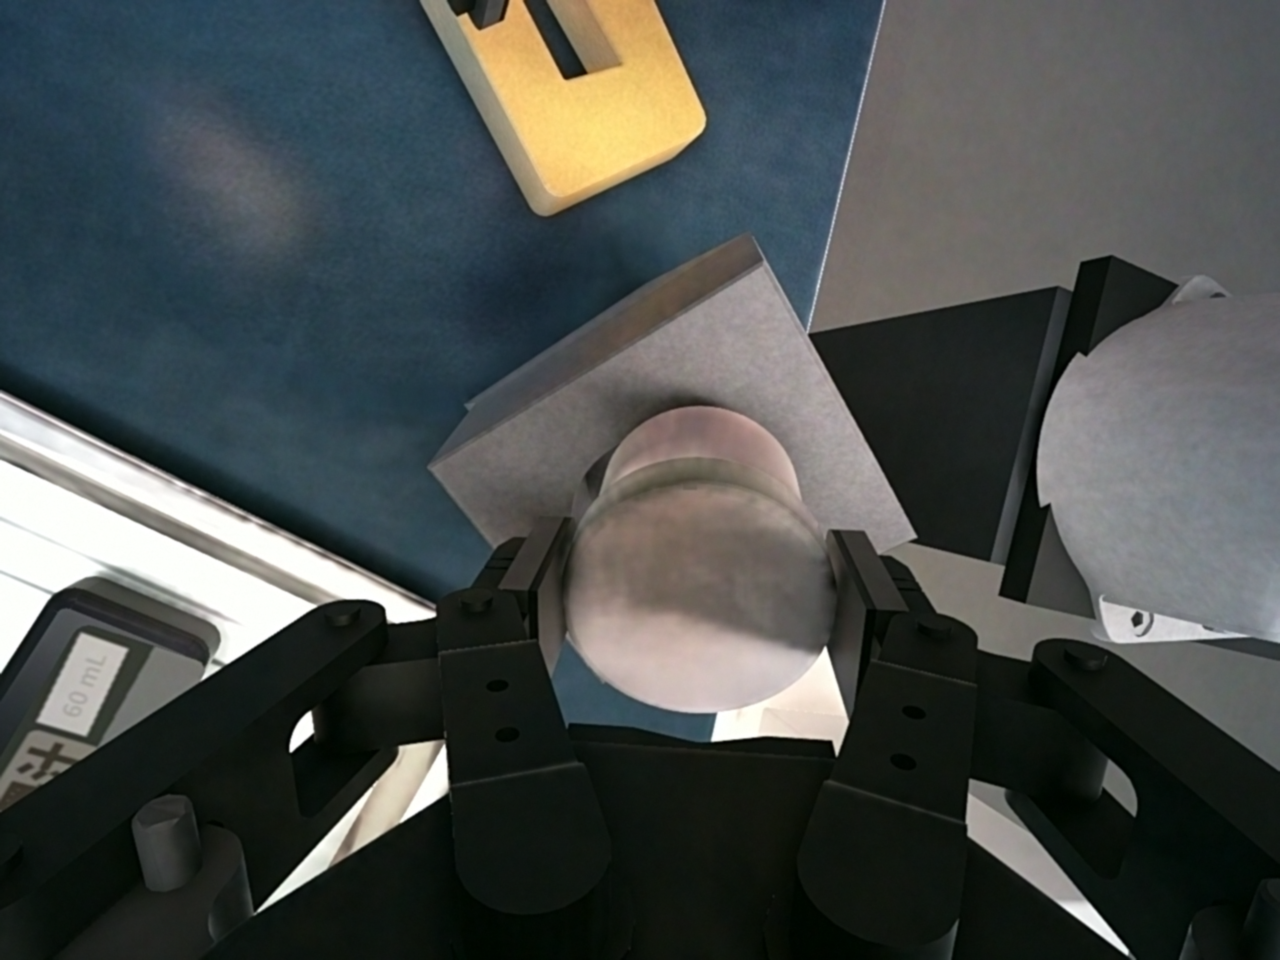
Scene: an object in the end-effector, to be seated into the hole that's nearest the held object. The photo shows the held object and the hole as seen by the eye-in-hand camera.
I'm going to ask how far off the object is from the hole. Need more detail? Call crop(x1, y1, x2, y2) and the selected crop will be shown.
crop(400, 200, 920, 720)
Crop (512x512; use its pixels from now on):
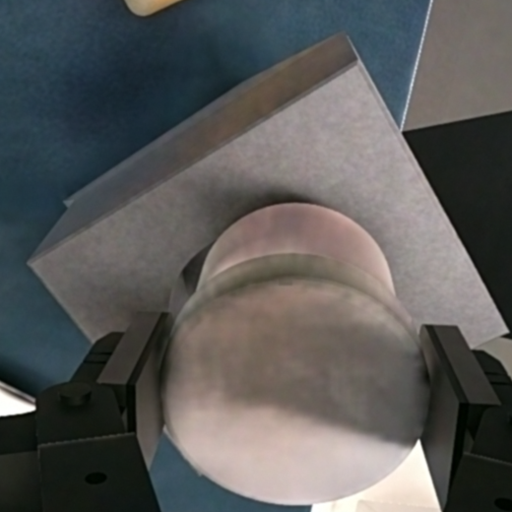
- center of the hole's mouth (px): (265, 319)
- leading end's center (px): (294, 288)
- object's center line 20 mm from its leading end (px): (294, 327)
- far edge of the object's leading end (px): (292, 367)
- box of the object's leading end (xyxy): [203, 202, 388, 367]
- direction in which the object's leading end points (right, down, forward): [0.08, -0.43, 0.90]
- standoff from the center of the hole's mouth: 9.1 mm
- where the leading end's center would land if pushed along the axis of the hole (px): (294, 273)
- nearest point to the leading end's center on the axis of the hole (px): (264, 336)
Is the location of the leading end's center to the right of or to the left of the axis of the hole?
right
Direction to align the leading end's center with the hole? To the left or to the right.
left
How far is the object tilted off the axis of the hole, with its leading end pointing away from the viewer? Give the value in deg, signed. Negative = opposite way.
0.1
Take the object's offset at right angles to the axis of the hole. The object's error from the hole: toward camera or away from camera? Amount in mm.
Toward camera, 14.1 mm.
